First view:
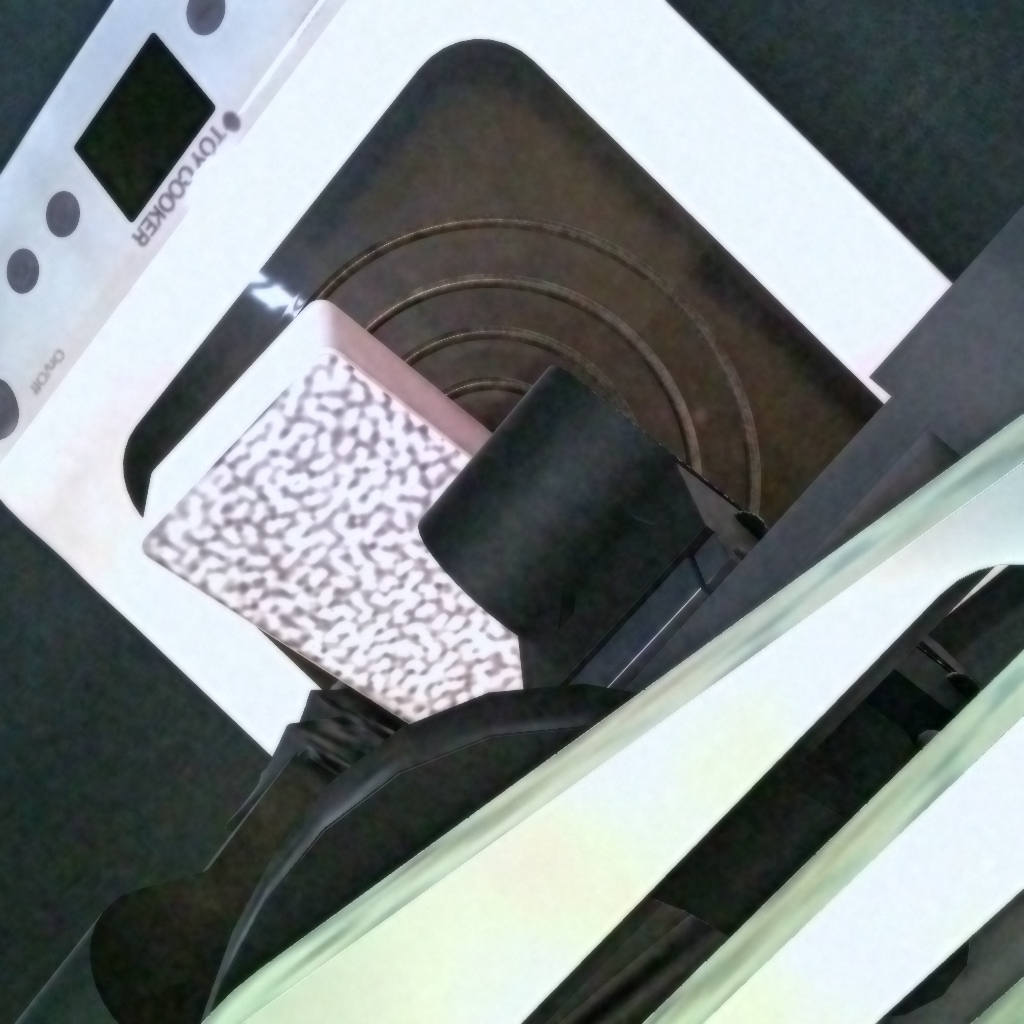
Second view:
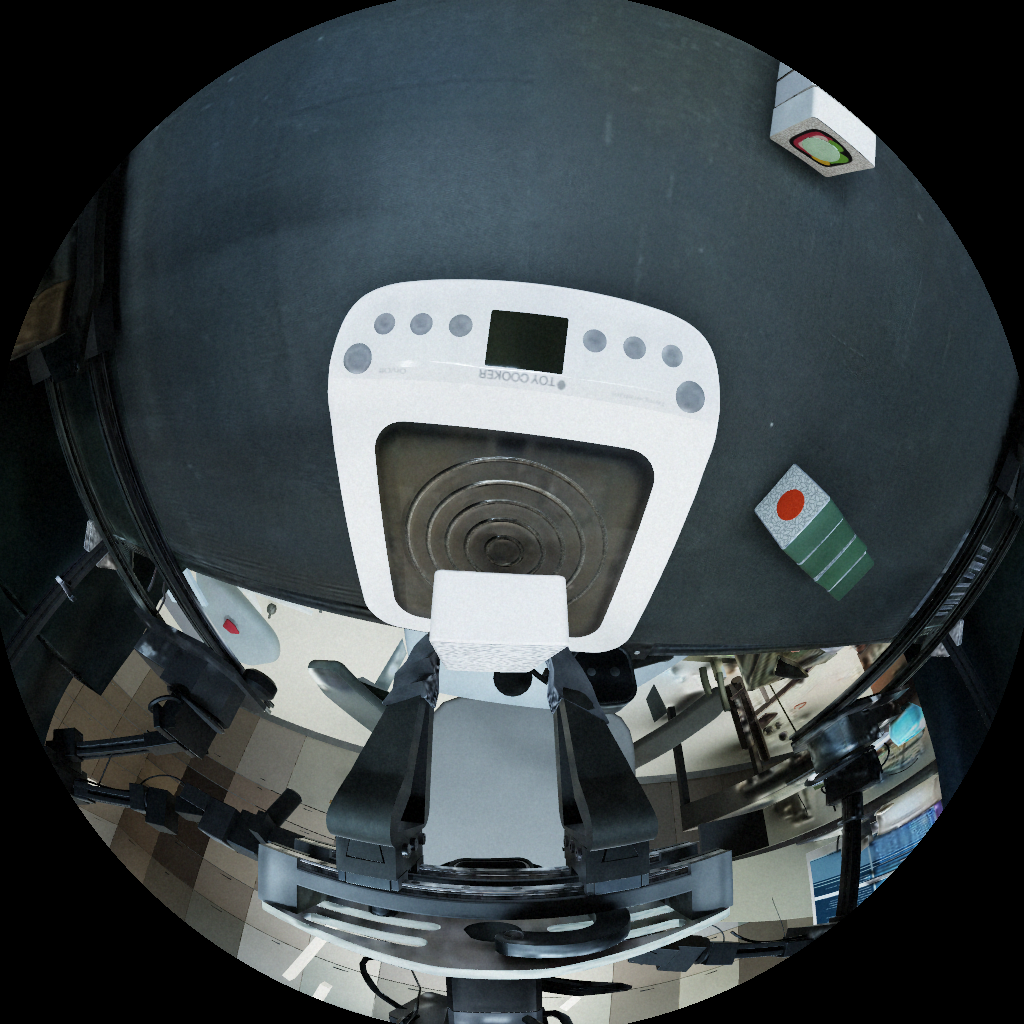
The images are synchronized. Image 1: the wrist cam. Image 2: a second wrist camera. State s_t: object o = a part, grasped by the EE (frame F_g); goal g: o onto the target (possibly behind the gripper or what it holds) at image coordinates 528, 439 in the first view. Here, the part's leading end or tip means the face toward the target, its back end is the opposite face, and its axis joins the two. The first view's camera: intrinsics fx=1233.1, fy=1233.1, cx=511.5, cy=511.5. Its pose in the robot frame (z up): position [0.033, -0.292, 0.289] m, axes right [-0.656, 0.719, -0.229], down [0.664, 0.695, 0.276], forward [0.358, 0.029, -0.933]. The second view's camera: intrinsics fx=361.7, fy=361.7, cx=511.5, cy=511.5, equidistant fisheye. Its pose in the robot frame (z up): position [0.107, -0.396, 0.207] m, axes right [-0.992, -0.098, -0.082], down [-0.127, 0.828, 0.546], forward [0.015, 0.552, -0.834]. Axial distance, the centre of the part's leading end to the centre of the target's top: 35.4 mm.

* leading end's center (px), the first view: [419, 525]
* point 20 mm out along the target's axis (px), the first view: [501, 467]
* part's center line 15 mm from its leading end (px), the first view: [430, 575]
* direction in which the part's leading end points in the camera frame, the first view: [-0.18, -0.46, 0.87]
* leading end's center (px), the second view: [493, 605]
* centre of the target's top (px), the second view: [525, 553]
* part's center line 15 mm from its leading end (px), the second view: [492, 645]
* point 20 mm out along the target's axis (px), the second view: [523, 585]
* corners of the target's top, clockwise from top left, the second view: [368, 380], [720, 427], [621, 656], [398, 628]
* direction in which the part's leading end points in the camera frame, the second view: [0.00, -0.86, 0.52]
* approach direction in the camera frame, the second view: [0.08, -0.55, 0.83]
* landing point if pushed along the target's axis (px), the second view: [503, 545]
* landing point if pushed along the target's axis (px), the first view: [478, 468]
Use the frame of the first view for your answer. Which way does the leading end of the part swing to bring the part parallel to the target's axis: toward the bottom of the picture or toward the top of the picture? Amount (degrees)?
down, 11°
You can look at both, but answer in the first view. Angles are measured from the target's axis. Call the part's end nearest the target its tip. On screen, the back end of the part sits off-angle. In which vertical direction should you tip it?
Up
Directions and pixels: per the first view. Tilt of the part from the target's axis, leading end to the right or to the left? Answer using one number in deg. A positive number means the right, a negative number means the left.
-23
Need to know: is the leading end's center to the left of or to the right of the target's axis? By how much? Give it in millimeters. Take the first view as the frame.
left, 9 mm
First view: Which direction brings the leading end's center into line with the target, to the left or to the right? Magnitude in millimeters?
right, 9 mm
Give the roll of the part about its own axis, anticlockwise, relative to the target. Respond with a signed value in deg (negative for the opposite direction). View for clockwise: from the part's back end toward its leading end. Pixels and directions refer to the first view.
-2
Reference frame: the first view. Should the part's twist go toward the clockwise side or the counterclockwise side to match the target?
counterclockwise
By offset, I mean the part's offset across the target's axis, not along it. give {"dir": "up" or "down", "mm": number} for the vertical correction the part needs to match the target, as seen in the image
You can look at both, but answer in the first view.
{"dir": "up", "mm": 6}
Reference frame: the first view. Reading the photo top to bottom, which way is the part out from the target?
Toward the bottom
